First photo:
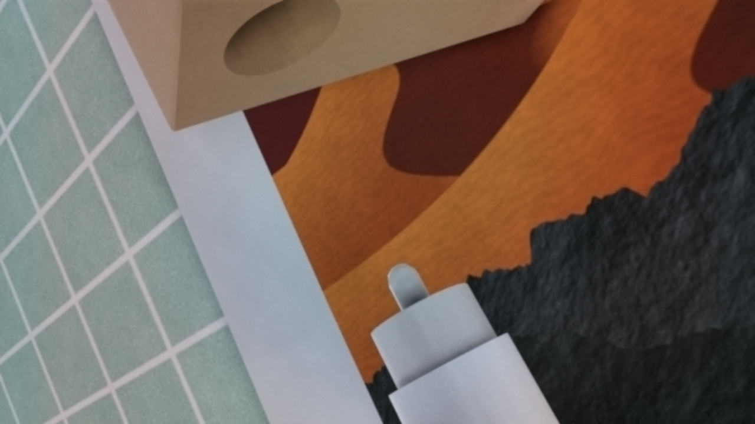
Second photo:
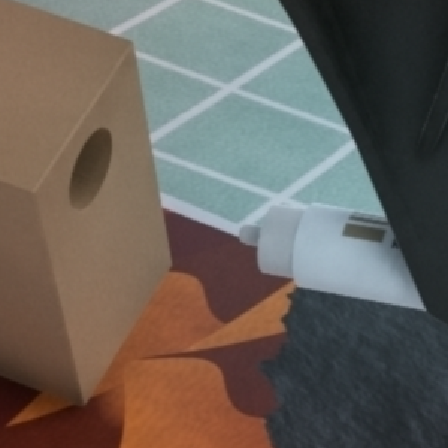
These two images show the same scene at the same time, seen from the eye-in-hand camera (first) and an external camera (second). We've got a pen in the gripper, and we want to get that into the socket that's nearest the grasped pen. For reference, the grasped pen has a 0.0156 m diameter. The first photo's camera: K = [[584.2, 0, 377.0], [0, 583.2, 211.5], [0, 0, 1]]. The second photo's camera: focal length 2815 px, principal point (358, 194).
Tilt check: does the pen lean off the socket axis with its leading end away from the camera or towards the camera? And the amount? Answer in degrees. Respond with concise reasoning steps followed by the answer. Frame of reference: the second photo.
Leading end at (239, 232)
20 mm back along its center line: (341, 250)
If it were straight, that would be at (336, 267)
The difference has a component of 0.3 px away from the camera
At about 1.6 px/mm, that's 0.3 / 1.6 = 0.2 mm
Its rear end leans asin(0.2 / 20) = 1° that way, so its leading end points towards the camera
So: Towards, 1°
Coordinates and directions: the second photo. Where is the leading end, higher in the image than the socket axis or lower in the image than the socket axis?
Lower
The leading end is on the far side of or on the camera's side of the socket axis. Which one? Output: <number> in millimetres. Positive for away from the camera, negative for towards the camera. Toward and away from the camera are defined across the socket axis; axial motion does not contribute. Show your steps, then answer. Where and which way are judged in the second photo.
The second photo: leading end at (239, 232), socket at (90, 169)
The first photo: leading end at (396, 265), socket at (283, 37)
Let g be the gap along the axis, d the offset away from the second photo's camera, and s the offset downward in the second photo
s ≈ 1.7 mm
In the second photo it looks 29.6 mm out along the axis: 0.93 g + 0.38 d = 29.6
In the first photo it looks -1.1 mm across the axis (right is positive): 1.0 d + 0.09 s = -1.1
Solving: g = 32.3 mm, d = -1.3 mm
So: -1.3
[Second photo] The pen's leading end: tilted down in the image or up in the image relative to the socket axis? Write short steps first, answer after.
Leading end at (239, 232)
20 mm back along its center line: (341, 250)
If it were straight, that would be at (336, 267)
The difference has a component of 17.3 px up in the image
At about 5.49 px/mm, that's 17.3 / 5.49 = 3.2 mm
Its rear end leans asin(3.2 / 20) = 9° that way, so its leading end points down in the image
So: Down
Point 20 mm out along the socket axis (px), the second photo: (184, 202)
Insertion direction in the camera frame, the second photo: [-0.90, -0.32, 0.29]
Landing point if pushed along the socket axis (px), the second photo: (85, 176)
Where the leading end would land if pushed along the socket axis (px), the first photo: (279, 47)
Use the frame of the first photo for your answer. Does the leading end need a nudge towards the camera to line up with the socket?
Yes
